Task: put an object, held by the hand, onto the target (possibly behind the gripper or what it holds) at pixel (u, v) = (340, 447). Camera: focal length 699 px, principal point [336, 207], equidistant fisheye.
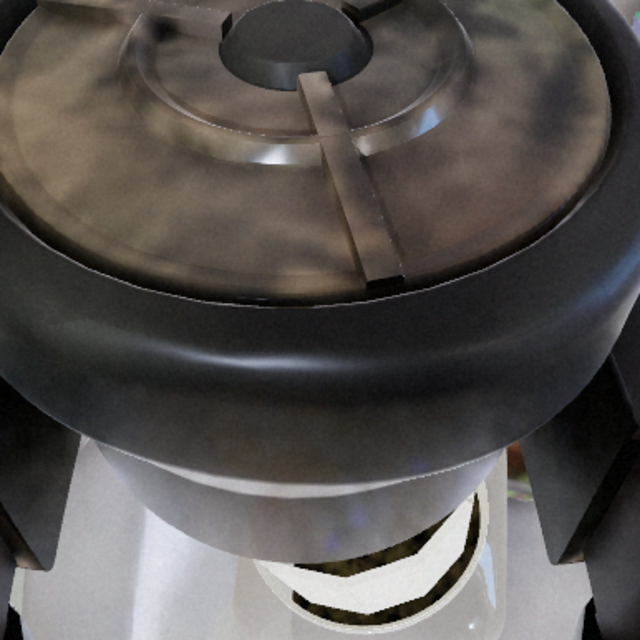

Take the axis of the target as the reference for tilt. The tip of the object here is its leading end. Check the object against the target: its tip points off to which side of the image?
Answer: Left
